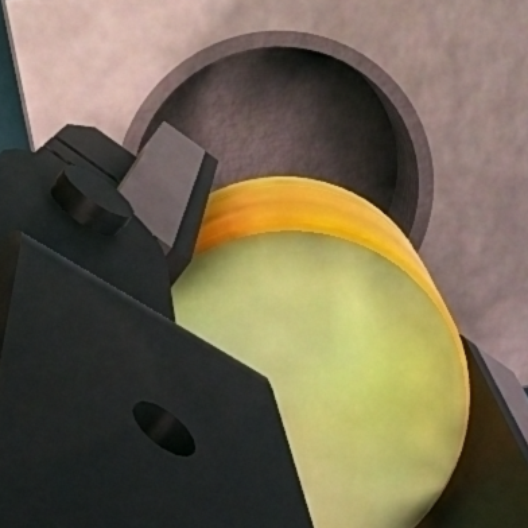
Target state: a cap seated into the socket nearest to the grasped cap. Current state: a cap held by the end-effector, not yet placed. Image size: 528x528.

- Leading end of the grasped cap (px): (280, 329)
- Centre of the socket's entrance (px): (278, 190)
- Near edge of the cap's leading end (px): (230, 183)
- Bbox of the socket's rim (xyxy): [131, 46, 418, 330]
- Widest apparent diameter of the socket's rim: 290 px
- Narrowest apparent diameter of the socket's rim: 279 px
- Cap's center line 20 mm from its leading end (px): (287, 410)
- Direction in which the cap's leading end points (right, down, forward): [-0.09, -0.08, 0.99]
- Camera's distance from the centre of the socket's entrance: 12.8 cm
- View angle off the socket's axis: 14°
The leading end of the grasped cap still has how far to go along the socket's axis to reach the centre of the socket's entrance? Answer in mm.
Hard to tell from nearly end-on: probably 9 to 22 mm. A look from the side would help.
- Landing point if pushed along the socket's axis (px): (264, 269)
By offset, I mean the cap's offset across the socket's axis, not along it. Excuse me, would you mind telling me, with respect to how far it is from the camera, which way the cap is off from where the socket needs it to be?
Too far from the camera
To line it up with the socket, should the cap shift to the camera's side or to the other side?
the camera's side
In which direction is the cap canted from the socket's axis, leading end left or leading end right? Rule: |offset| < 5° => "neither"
neither
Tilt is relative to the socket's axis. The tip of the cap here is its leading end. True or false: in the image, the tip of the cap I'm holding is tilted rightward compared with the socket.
True
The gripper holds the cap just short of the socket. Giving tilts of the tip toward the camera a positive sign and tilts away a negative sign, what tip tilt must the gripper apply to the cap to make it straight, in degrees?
+2°
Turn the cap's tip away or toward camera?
toward
